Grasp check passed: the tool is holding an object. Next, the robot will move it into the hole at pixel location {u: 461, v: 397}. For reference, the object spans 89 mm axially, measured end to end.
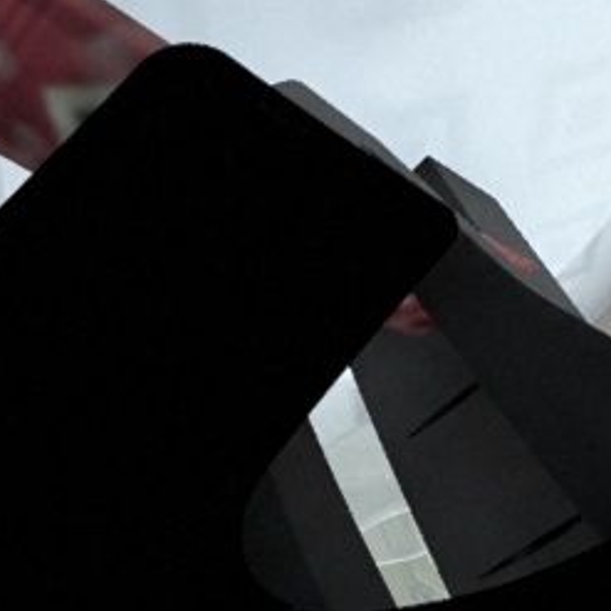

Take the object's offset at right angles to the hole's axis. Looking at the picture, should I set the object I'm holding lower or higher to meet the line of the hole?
lower
